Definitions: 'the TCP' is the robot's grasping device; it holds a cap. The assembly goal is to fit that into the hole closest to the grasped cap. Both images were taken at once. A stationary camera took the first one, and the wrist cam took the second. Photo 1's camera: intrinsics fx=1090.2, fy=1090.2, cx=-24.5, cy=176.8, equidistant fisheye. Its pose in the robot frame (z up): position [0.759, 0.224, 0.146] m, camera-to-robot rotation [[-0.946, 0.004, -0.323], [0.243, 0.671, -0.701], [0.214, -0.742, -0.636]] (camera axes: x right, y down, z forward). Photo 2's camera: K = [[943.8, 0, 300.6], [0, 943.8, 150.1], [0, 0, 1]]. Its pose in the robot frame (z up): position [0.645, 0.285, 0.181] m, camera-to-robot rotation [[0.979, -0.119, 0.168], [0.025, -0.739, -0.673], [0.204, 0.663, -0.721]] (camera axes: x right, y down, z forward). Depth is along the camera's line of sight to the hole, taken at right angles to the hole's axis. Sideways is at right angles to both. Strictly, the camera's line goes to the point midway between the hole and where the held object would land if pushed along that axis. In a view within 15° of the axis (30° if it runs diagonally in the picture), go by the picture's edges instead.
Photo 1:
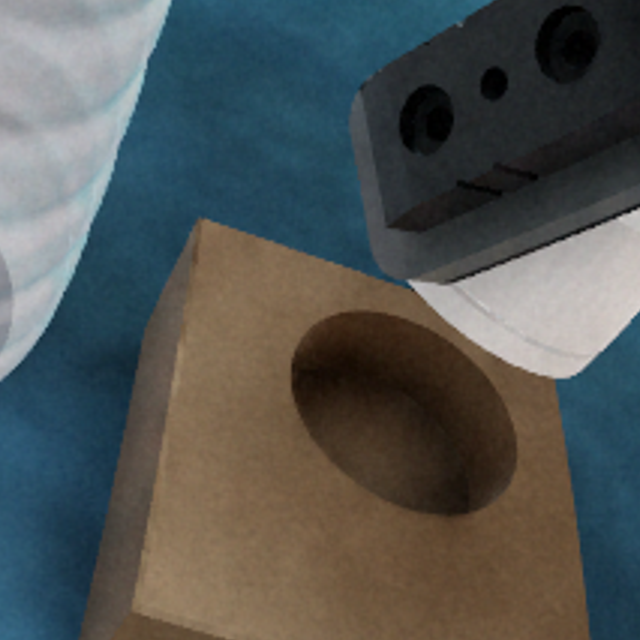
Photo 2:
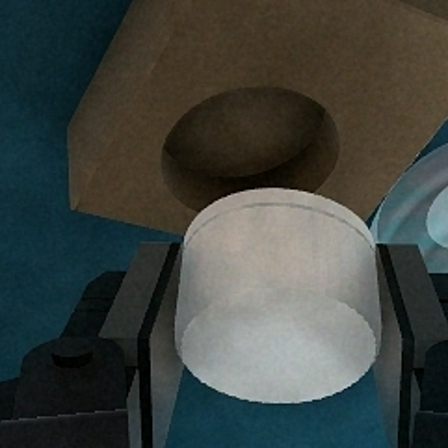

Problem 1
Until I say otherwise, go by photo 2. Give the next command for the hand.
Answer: Tilt the cap's back end 10.9° to the right and 2.4° further from the camera, pivoting on its leading end. Move the cap 0.6 mm to the left and 2.3 mm nearer to the camera. Then push it straight in.
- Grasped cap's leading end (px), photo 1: [480, 277]
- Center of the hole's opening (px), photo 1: [408, 407]
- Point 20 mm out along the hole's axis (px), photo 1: [487, 301]
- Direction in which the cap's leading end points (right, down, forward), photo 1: [-0.39, 0.72, 0.57]
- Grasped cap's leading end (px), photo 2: [279, 251]
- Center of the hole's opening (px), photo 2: [252, 156]
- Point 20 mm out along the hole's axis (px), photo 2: [271, 235]
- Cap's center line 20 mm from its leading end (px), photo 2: [278, 348]
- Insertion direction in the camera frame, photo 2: [-0.20, -0.66, 0.72]
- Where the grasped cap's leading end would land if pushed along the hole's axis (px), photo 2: [257, 164]
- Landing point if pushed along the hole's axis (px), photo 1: [395, 395]
